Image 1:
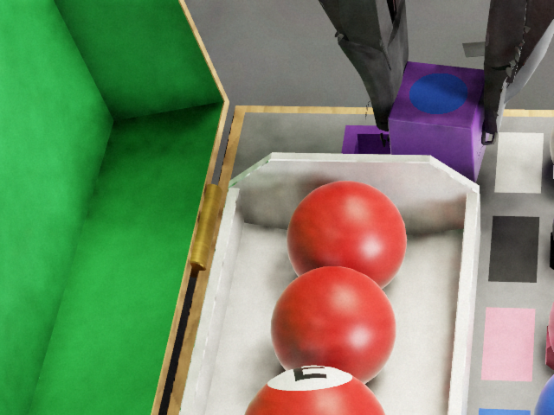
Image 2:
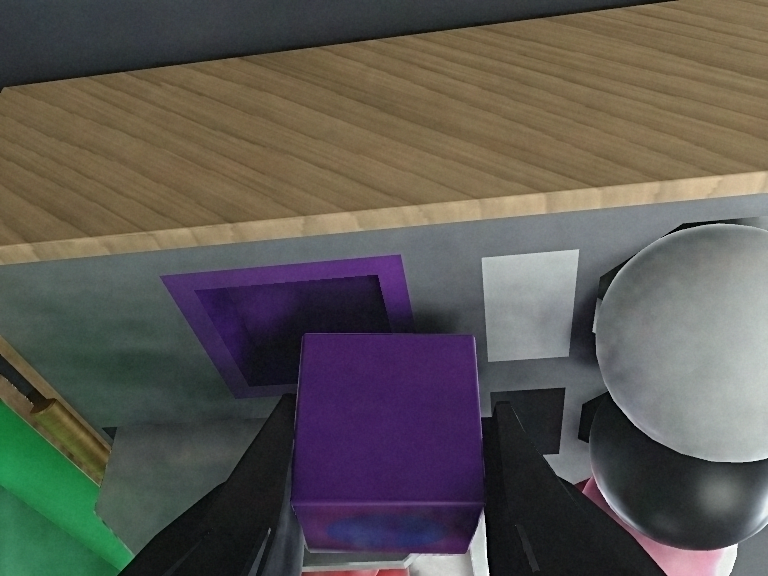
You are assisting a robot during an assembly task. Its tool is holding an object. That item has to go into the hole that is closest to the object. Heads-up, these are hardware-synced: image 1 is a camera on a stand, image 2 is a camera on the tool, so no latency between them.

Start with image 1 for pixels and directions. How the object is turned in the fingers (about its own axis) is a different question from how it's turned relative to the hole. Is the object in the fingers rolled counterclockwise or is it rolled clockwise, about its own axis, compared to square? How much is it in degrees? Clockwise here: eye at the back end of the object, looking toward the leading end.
0.2° clockwise

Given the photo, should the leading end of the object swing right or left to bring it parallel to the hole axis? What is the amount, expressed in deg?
0.9° left

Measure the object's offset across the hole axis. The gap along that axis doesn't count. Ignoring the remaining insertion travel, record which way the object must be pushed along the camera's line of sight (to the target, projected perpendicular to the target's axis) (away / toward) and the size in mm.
Away, 2.8 mm

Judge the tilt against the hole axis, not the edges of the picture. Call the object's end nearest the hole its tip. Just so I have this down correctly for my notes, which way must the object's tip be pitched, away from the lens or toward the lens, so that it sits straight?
Toward

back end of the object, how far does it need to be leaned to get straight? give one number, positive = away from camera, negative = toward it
+4.9°

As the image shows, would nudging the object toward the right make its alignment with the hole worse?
Yes

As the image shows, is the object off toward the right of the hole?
Yes

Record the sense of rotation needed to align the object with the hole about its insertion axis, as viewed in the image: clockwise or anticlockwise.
anticlockwise

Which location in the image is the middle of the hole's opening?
[399, 164]

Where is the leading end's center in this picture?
[442, 152]

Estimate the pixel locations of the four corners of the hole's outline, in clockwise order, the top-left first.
[357, 133], [450, 135], [442, 198], [346, 194]

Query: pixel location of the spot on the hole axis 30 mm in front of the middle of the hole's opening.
[393, 78]

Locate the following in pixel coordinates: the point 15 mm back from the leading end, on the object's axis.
[439, 112]

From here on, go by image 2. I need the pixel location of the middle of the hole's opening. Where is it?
[306, 336]

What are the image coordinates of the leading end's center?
[388, 371]

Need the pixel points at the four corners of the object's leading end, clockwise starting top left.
[301, 330], [475, 331], [460, 405], [316, 404]

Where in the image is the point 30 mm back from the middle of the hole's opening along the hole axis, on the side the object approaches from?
[285, 543]

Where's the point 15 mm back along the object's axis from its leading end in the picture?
[387, 476]

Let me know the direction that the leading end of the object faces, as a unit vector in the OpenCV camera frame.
[0.01, -0.83, 0.56]

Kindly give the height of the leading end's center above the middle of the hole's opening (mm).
6.0

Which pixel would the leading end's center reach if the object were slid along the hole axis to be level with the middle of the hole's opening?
[388, 336]

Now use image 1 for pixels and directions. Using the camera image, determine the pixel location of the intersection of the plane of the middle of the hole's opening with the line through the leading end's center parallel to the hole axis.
[443, 169]
